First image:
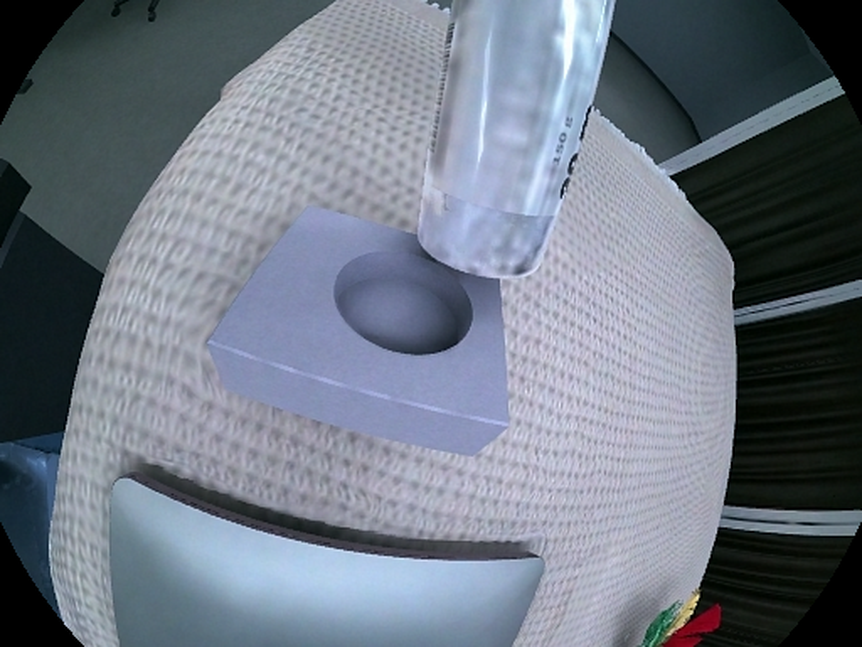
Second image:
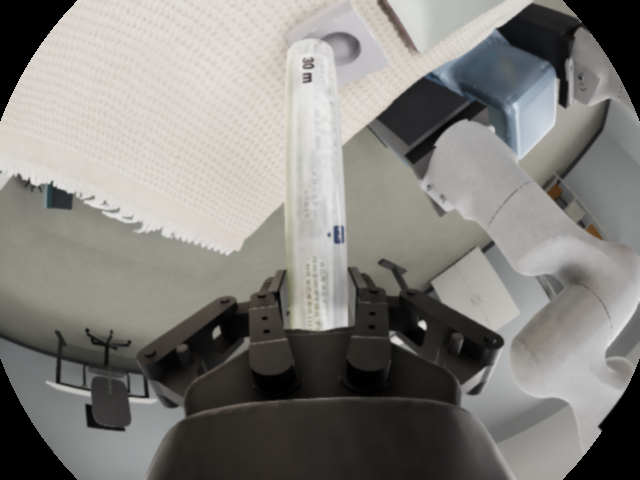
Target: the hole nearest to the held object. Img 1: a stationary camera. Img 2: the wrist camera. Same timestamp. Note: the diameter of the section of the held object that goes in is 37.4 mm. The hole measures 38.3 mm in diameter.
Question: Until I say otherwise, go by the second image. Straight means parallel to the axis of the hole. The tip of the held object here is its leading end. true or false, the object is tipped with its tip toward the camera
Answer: true

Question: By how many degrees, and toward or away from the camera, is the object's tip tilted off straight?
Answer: 11.8 degrees, toward the camera.
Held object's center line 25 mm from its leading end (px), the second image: (310, 74)
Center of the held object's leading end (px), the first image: (479, 247)
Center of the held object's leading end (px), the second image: (310, 53)
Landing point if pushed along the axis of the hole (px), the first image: (466, 273)

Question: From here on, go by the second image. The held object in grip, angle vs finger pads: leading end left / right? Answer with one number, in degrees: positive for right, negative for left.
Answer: 0.3
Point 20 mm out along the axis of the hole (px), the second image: (341, 62)

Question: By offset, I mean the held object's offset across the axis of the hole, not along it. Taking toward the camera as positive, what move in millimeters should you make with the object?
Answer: -6.2 mm

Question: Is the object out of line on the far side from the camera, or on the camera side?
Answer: On the camera side, 6.2 mm.
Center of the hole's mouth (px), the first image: (405, 295)
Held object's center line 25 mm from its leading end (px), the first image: (498, 166)
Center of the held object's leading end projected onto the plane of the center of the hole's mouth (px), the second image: (309, 47)

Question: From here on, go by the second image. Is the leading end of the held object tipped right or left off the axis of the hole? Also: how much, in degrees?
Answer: Right, 2.3°

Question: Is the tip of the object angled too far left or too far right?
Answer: Too far right
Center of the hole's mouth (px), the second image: (338, 49)
